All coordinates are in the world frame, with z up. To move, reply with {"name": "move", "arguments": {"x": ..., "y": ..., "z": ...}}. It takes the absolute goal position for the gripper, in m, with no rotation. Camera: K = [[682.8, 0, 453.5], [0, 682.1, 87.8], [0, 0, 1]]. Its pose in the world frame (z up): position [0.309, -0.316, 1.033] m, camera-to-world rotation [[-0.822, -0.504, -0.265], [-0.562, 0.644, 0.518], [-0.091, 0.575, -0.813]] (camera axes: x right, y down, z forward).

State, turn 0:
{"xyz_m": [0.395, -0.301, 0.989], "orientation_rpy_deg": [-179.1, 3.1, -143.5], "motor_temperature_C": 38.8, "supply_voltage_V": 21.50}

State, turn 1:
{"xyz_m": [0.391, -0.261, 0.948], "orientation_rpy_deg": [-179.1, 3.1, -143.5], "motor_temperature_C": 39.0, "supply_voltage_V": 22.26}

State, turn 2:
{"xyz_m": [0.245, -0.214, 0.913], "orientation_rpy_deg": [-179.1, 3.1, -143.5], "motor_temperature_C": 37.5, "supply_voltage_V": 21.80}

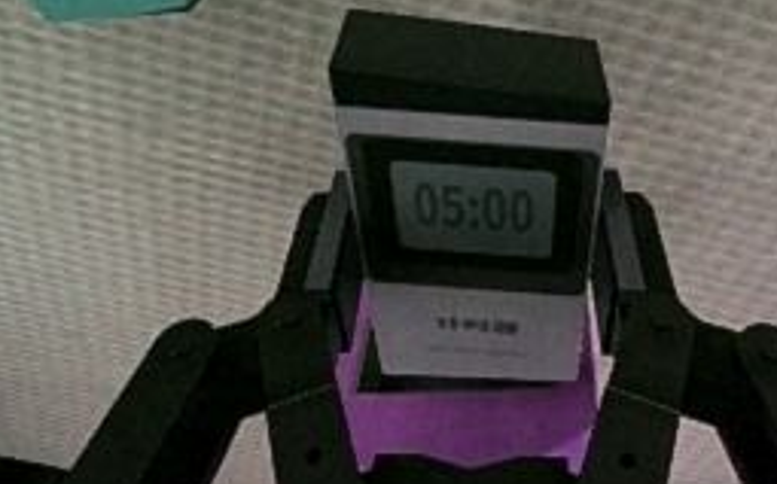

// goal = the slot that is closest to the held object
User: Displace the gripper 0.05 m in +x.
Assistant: {"name": "move", "arguments": {"x": 0.295, "y": -0.214, "z": 0.913}}
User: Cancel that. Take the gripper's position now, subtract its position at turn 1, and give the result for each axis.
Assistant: [-0.146, 0.047, -0.035]
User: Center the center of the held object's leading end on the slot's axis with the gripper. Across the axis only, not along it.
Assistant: {"name": "move", "arguments": {"x": 0.253, "y": -0.206, "z": 0.906}}
